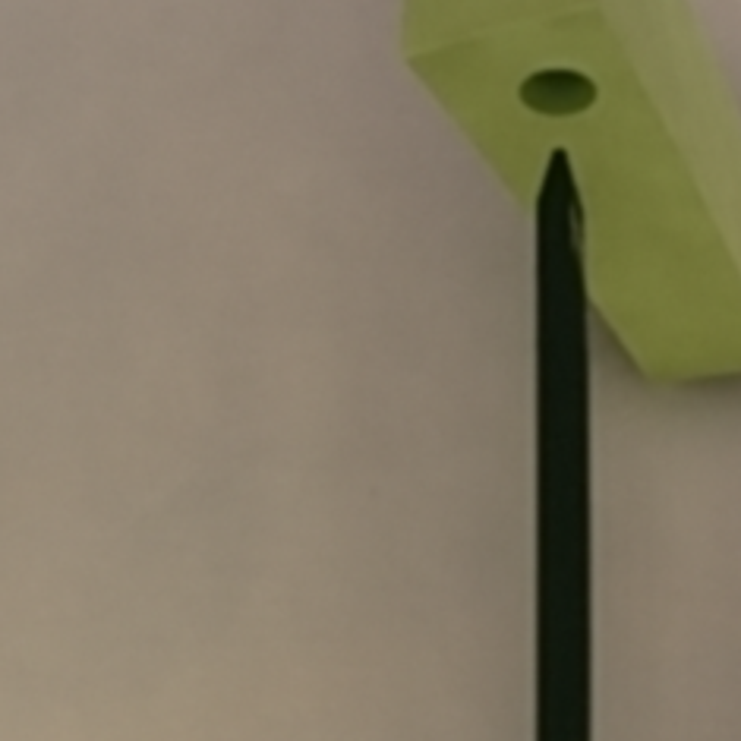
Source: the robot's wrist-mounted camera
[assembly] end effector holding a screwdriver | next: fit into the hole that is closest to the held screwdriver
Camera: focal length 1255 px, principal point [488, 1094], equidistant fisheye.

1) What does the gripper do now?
Tilt the screwdriver's tail end 2.8 degrees to the near side, pivoting on its leading end. Shift the screwdriver 2 mm to the near side. Then push it straight in.
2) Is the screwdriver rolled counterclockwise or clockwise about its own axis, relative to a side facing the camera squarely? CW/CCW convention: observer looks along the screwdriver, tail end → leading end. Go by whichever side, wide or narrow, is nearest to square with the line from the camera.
Counterclockwise
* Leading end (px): [559, 151]
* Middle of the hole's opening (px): [558, 92]
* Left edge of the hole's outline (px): [517, 93]
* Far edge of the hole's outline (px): [558, 116]
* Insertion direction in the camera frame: [0.01, -1.00, -0.07]
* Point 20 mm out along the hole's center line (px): [561, 260]
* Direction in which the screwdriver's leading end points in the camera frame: [0.01, -0.99, -0.12]
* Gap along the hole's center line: 6 mm
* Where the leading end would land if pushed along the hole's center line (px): [558, 105]
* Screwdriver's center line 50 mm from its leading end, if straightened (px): [564, 657]
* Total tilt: 2.8 degrees
